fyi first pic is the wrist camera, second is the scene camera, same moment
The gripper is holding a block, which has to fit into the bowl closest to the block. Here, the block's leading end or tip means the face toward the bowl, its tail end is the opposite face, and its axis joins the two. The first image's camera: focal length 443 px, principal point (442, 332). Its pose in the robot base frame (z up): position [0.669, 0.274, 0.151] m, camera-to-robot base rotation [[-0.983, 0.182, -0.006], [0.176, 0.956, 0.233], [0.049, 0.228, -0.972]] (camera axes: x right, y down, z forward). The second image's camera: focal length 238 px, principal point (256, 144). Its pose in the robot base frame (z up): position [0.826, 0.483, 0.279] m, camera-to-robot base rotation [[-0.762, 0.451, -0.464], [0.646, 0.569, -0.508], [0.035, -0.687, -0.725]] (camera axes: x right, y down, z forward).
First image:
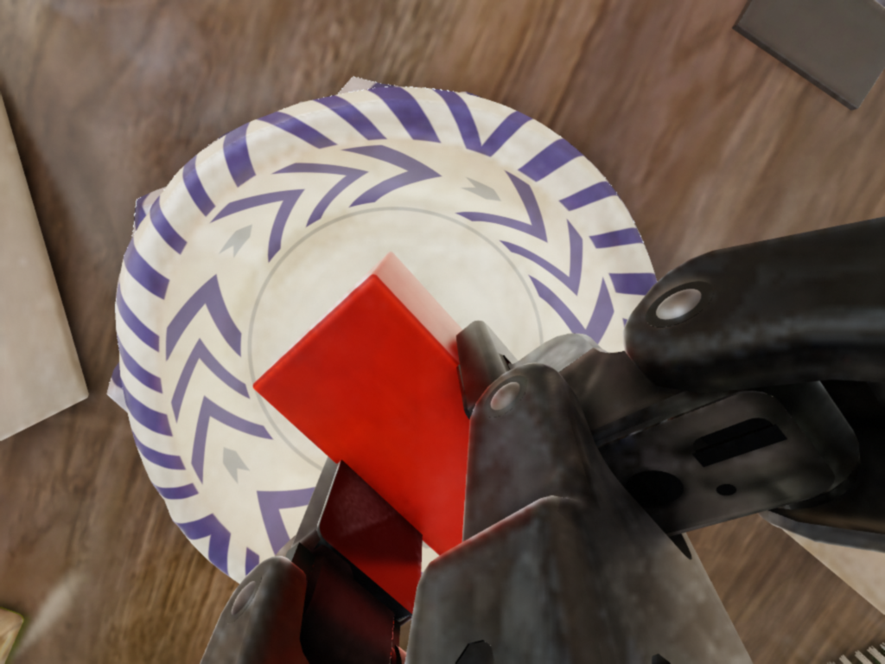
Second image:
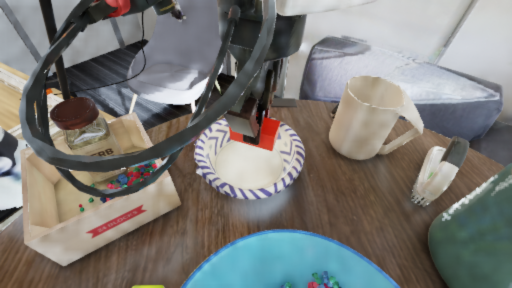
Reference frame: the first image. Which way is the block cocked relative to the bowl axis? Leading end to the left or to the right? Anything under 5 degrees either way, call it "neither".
neither
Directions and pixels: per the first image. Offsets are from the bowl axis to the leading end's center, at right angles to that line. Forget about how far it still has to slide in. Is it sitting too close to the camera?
Yes
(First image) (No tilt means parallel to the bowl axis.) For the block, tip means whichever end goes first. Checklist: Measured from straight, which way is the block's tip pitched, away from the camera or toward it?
The tip is pitched 4° toward the camera.
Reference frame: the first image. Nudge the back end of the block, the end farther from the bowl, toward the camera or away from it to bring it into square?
Toward the camera
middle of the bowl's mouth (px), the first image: (400, 392)
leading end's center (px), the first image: (432, 383)
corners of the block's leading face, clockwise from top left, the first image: (299, 335), (391, 249), (555, 428), (467, 495)
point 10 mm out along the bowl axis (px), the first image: (398, 407)
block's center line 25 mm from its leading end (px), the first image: (433, 437)
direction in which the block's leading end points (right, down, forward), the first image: [-0.03, -0.29, 0.96]
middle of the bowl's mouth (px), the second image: (250, 147)
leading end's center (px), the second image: (254, 137)
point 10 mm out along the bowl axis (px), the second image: (250, 142)
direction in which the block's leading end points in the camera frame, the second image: [-0.05, 0.63, 0.77]
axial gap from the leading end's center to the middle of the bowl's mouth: 10.3 mm
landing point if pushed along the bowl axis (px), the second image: (253, 142)
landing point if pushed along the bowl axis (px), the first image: (431, 370)
